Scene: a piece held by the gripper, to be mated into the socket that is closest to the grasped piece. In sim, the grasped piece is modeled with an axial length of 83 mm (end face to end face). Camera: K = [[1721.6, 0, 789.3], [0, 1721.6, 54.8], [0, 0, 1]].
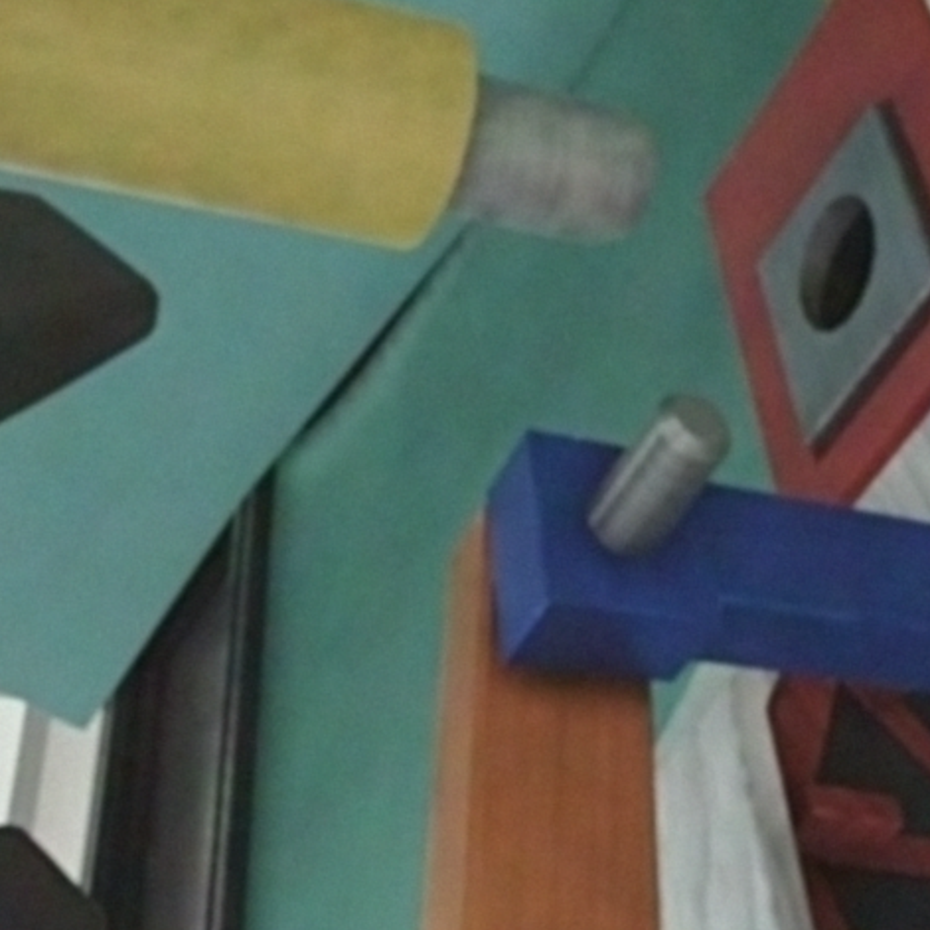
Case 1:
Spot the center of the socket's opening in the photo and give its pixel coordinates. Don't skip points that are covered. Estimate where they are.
(836, 263)
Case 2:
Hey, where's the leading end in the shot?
(631, 181)
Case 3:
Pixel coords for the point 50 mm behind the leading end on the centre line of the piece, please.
(119, 62)
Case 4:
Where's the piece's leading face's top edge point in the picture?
(646, 120)
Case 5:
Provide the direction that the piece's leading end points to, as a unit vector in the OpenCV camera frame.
[0.85, 0.24, 0.46]
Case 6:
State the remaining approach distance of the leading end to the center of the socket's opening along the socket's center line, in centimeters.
2.28 cm
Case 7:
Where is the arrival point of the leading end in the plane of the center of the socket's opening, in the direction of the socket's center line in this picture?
(821, 233)
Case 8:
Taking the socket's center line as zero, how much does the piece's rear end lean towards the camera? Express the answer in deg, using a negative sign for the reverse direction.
0
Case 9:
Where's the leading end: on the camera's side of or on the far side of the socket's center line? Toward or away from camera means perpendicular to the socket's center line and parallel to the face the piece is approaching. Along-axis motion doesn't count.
far side
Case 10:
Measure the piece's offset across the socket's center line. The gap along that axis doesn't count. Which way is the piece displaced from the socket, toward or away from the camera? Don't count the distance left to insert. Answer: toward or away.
away
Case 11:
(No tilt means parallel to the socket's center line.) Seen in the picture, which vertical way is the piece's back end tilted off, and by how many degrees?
Down, 2°
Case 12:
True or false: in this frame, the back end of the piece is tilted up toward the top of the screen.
False
